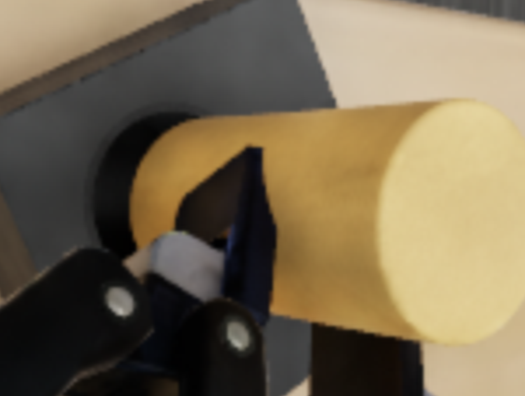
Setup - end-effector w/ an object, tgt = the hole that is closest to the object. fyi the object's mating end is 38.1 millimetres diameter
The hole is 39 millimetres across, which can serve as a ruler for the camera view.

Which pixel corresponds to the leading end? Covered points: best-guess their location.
[207, 206]

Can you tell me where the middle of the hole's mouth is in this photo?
[174, 200]

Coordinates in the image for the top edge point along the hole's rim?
[185, 111]

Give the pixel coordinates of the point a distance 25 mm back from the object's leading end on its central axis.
[277, 212]

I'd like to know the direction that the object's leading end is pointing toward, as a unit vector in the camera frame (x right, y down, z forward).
[-0.57, 0.16, 0.80]

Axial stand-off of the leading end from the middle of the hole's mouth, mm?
6.6 mm

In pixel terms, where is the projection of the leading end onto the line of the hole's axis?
[190, 202]

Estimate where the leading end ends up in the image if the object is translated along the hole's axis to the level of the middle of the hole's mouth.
[190, 204]

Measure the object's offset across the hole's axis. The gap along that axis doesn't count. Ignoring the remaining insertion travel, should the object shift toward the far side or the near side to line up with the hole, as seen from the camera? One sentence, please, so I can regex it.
It should shift toward the near side.

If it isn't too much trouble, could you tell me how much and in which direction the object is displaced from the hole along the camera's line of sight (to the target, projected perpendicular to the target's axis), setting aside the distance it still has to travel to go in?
4.3 mm away from the camera
